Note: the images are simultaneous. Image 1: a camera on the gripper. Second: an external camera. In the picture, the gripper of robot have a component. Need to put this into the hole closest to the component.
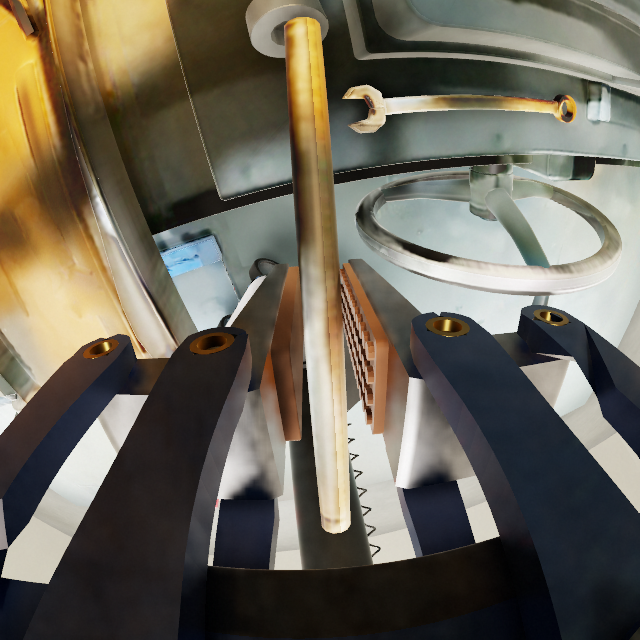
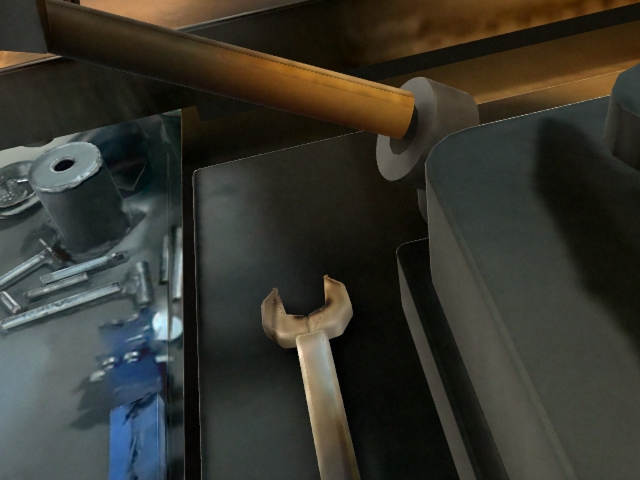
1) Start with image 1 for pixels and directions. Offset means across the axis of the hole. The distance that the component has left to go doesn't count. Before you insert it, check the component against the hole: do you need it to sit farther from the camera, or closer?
Farther

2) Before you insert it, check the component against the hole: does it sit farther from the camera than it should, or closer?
Closer

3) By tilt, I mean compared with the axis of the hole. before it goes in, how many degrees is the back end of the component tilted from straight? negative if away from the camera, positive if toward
-7°

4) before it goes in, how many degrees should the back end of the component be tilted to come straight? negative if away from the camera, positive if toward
+7°

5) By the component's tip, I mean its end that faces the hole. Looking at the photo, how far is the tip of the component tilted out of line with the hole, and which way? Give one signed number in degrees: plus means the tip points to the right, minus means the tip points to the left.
11°

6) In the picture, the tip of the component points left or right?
right

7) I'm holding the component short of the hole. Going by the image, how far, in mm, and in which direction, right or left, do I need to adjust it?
4.8 mm, left

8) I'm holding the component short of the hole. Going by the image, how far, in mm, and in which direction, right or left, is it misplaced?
4.8 mm, right

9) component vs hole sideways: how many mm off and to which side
4.8 mm, right
